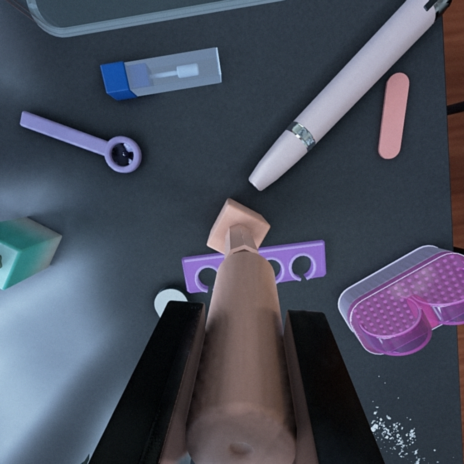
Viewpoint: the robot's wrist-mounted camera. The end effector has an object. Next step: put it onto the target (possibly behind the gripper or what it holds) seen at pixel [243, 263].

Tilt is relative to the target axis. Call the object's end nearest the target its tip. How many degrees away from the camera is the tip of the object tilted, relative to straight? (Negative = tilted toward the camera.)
-7.4°
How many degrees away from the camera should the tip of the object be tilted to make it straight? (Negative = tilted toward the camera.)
7.4°
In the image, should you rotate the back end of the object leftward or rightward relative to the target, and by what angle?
Rightward, 6.0°
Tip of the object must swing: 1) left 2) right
1
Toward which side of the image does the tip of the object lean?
Right
